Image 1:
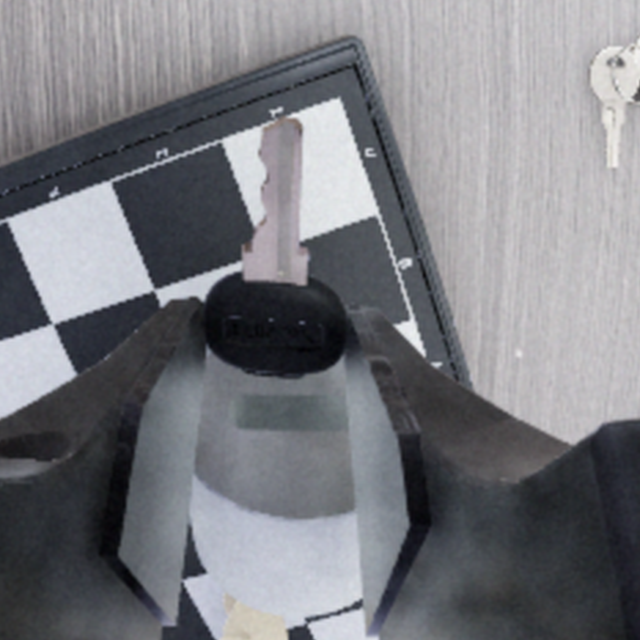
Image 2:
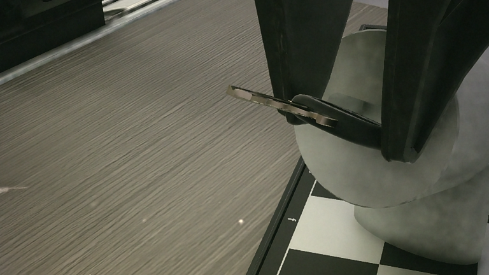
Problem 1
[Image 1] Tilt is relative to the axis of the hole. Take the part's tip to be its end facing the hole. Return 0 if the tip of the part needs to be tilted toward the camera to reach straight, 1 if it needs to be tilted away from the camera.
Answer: 0
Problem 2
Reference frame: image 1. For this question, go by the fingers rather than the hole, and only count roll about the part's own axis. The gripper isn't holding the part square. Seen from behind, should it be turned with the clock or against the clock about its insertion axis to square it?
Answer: It should be turned against the clock.
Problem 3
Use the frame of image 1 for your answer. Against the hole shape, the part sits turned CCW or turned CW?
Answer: CW
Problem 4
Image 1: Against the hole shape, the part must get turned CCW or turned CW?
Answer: CCW
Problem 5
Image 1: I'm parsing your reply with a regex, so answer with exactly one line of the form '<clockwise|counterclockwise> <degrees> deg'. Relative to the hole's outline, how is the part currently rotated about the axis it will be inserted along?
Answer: clockwise 5 deg
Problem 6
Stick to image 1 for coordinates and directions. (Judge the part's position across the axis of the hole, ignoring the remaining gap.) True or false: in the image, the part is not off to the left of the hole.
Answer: False
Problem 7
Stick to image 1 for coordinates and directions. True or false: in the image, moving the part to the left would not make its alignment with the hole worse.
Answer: False
